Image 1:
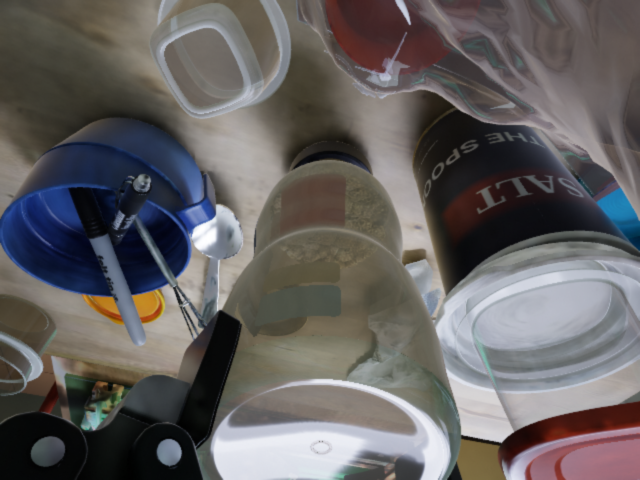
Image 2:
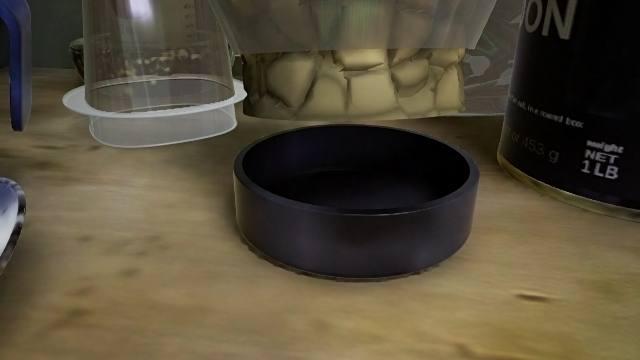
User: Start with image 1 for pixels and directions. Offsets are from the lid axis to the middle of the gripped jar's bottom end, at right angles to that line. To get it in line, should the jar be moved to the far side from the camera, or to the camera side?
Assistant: To the far side from the camera, 3 mm.
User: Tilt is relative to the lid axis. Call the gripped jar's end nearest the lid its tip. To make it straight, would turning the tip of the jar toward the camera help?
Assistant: Yes
